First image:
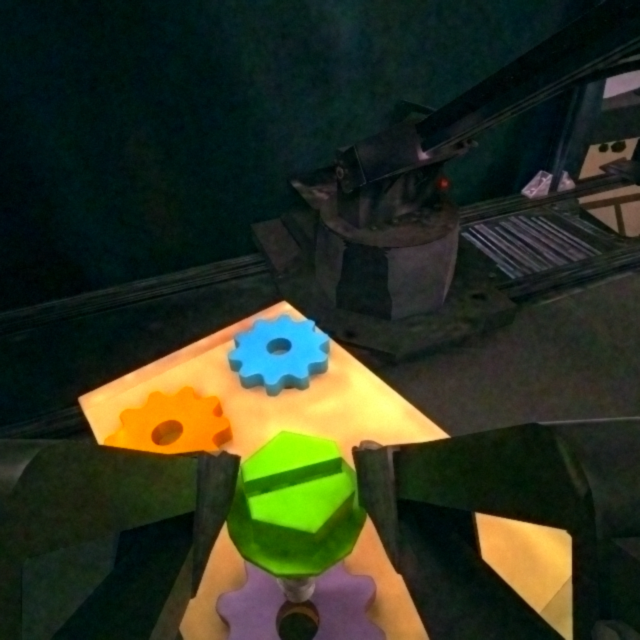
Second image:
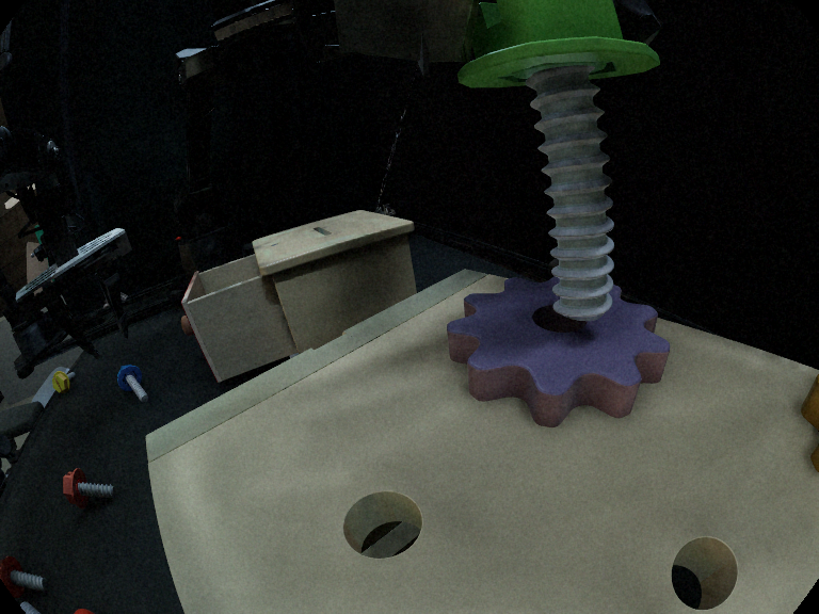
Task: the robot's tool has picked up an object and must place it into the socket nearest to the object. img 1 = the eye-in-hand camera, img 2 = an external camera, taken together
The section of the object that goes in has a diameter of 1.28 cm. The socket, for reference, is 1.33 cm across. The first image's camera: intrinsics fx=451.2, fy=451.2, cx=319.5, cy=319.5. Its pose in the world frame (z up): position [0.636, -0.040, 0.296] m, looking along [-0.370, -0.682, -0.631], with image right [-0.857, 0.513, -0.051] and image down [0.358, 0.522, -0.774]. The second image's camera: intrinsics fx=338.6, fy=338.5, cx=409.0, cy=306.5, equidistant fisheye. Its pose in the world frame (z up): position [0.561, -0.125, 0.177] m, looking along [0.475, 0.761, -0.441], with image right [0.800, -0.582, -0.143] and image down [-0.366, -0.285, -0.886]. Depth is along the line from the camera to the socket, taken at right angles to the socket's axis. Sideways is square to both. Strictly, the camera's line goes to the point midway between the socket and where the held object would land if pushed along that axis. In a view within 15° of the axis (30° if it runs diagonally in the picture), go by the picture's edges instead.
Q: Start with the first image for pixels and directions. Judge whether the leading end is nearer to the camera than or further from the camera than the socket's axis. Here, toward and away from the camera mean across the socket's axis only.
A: Further
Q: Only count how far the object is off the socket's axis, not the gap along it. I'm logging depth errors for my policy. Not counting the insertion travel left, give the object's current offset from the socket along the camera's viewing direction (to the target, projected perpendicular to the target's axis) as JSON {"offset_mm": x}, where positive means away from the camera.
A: {"offset_mm": 8.0}
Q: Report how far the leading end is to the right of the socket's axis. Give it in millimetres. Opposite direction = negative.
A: 2.5
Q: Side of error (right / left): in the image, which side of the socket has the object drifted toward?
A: Right
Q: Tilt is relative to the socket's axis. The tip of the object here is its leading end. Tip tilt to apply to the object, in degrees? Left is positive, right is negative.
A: -5.0°
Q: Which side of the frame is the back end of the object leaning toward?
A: Right
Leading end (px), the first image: (297, 583)
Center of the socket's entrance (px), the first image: (297, 620)
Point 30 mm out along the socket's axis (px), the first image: (288, 580)
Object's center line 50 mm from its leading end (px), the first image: (299, 499)
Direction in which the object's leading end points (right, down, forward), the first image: [-0.04, 0.78, 0.63]
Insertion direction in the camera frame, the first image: [0.05, 0.77, 0.63]
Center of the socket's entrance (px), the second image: (560, 317)
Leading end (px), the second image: (578, 311)
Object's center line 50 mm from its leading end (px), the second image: (551, 53)
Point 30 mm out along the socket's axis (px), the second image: (562, 187)
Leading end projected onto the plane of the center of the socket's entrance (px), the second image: (576, 334)
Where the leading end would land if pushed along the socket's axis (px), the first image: (299, 591)
